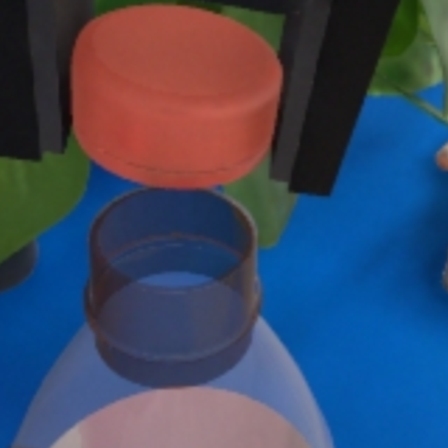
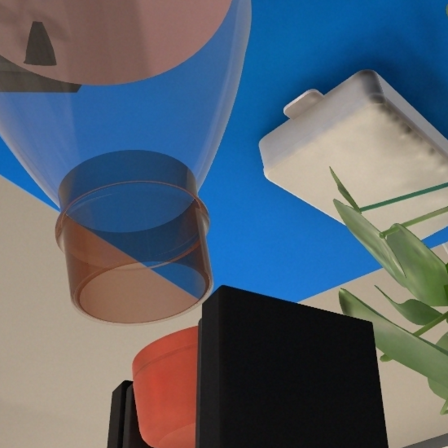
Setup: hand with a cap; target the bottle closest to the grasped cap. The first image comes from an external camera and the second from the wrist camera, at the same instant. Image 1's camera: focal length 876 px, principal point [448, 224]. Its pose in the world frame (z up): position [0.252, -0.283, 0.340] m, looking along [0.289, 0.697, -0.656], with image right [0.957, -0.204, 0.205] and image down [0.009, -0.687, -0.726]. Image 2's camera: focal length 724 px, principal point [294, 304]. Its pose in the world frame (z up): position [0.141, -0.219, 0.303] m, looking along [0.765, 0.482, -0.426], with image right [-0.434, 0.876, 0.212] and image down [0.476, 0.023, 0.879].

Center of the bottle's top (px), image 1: [175, 234]
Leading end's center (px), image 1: [175, 131]
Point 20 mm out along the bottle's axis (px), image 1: [175, 132]
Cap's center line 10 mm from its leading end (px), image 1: [179, 77]
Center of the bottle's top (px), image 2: [143, 294]
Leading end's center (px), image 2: [214, 350]
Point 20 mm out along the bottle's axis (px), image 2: [158, 398]
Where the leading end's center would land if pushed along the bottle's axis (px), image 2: [204, 296]
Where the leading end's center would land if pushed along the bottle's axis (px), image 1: [175, 185]
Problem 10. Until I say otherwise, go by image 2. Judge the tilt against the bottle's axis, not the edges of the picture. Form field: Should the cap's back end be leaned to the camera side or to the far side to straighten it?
The back end should be leaned 4.2° to the camera side.
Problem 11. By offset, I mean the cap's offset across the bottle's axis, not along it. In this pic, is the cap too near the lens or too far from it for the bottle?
Too far
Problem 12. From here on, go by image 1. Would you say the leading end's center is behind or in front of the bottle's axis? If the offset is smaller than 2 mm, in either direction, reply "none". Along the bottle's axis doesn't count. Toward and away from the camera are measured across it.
Behind
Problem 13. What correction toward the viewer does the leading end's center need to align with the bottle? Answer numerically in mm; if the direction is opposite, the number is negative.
12
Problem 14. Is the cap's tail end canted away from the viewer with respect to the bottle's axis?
Yes
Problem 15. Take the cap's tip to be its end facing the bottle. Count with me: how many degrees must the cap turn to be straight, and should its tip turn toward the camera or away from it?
2.2 degrees, away from the camera.
